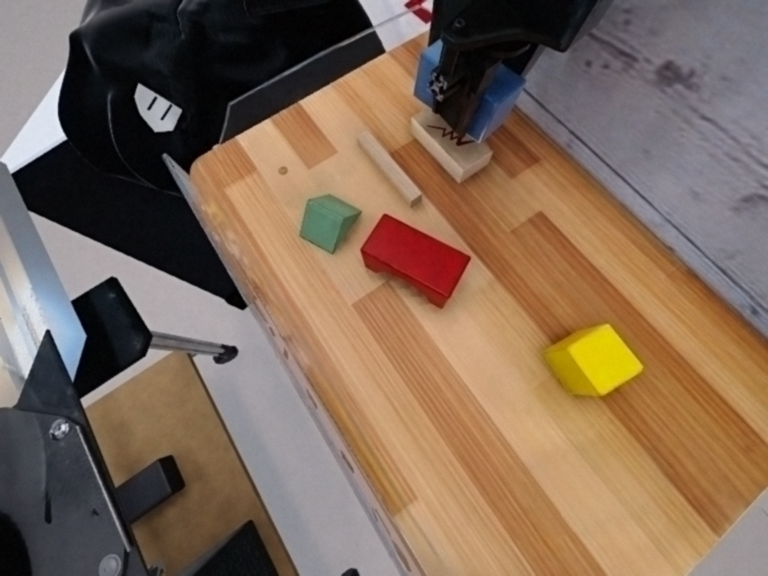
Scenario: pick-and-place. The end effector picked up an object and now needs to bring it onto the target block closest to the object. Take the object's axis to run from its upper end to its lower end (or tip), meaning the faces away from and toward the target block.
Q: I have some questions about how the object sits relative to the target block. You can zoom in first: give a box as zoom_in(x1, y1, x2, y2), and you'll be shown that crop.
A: zoom_in(380, 30, 550, 200)
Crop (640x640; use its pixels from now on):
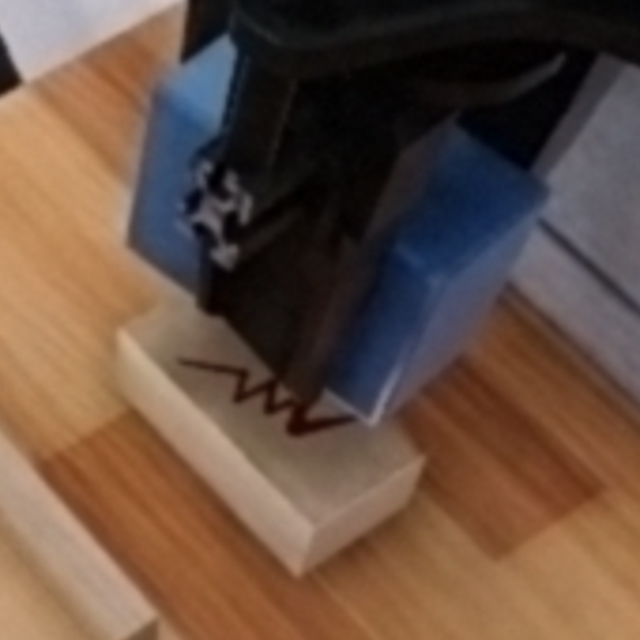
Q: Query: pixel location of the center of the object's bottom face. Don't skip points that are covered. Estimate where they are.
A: x=296, y=294
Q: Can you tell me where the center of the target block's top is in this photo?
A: x=269, y=388
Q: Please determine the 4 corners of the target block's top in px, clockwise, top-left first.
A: x=116, y=327, x=228, y=256, x=431, y=452, x=314, y=531
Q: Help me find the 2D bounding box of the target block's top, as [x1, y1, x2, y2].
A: [116, 256, 431, 531]
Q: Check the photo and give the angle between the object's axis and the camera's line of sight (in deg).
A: 52
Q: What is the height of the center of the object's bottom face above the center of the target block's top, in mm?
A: 18.6
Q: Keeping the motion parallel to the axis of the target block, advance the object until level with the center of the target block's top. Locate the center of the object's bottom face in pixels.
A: x=277, y=375
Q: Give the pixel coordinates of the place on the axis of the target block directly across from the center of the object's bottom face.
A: x=287, y=308
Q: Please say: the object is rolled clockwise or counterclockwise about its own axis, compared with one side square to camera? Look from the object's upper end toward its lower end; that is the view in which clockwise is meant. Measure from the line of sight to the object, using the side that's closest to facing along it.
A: clockwise
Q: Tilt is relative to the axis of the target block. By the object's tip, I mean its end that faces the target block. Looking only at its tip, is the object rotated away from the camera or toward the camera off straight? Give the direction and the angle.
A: Toward the camera, 5°
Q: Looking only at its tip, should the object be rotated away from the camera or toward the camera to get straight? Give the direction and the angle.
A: Away from the camera, 5°
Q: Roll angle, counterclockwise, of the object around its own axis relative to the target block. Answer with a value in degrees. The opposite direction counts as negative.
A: 9
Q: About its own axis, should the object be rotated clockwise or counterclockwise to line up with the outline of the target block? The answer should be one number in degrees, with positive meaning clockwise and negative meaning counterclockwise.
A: 9
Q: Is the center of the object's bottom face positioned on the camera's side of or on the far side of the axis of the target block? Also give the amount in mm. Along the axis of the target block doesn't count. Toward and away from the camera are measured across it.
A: 3.4 mm to the far side
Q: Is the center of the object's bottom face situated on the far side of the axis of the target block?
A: yes
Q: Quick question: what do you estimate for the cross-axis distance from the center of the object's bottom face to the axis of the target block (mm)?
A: 3.5
